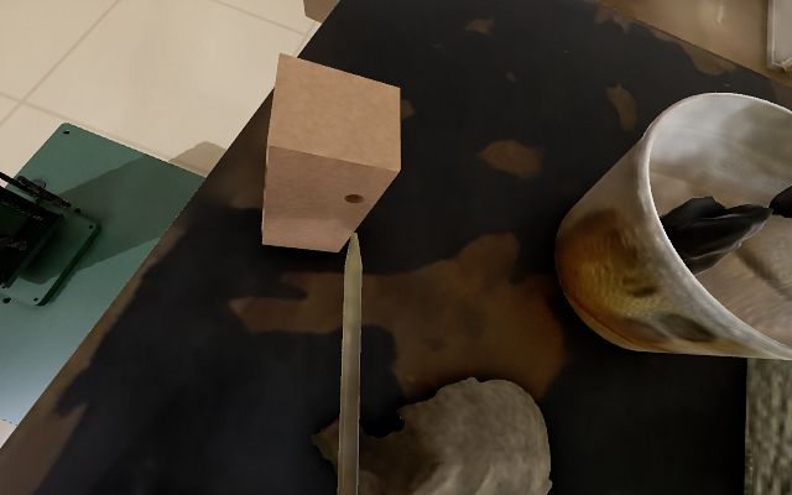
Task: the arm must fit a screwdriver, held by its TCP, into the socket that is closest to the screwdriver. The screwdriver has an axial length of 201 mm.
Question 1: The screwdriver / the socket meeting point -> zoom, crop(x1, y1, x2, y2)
crop(290, 170, 420, 300)
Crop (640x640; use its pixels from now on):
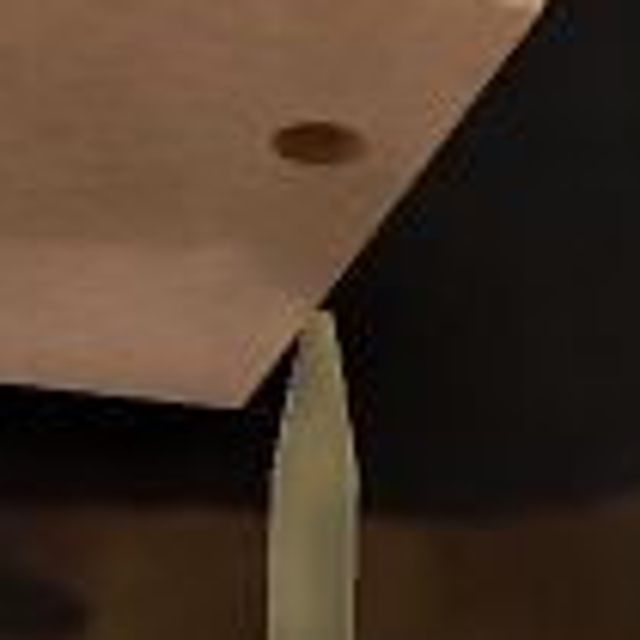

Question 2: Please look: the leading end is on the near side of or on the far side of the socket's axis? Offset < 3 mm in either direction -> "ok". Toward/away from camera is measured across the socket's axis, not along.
Far side

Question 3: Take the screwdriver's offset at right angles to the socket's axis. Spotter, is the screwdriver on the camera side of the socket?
No

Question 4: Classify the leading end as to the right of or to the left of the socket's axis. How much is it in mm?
Right, 0.3 mm

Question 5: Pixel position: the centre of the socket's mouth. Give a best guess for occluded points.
(320, 145)

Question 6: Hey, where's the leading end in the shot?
(318, 315)

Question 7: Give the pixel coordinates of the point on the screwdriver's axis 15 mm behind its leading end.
(315, 511)

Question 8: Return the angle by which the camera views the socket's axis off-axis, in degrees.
63.6 degrees

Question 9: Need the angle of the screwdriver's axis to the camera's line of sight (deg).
71.2 degrees

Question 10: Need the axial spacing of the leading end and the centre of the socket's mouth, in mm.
11.8 mm

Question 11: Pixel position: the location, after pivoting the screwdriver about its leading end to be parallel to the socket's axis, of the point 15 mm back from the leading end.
(311, 509)

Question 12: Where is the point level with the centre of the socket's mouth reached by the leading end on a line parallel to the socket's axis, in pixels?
(324, 172)
